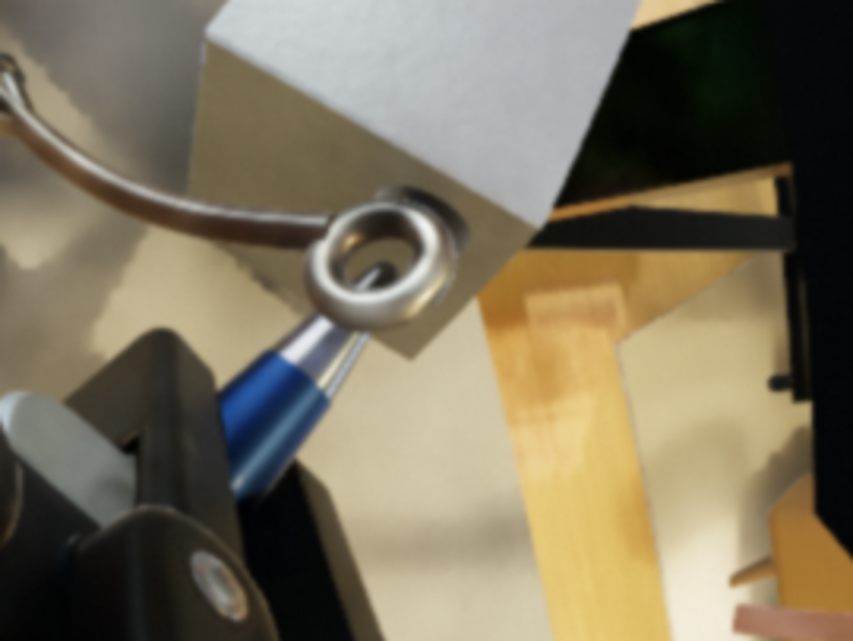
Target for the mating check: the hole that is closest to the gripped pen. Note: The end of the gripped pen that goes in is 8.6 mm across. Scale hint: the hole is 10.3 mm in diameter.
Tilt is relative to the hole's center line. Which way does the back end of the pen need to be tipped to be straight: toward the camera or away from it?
The back end needs to be tipped toward the camera.
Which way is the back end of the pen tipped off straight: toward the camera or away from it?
The back end is tipped away from the camera.
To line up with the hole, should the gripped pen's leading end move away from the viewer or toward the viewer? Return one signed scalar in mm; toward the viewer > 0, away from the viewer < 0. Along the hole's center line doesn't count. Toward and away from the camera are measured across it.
+8
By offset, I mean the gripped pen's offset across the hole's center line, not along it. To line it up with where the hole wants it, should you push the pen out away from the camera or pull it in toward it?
Pull in
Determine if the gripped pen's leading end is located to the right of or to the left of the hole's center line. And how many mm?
0 mm
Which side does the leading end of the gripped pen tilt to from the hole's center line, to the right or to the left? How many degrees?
right, 10°
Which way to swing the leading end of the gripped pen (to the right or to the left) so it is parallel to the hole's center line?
left
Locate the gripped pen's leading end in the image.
(391, 268)
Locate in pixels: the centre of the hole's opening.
(422, 220)
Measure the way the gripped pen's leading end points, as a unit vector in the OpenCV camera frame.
[0.63, -0.67, 0.39]
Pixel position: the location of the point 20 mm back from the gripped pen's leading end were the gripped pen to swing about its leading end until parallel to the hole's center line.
(295, 433)
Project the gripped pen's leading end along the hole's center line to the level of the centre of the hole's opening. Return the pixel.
(401, 250)
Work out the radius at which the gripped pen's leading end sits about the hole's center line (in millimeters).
8 mm
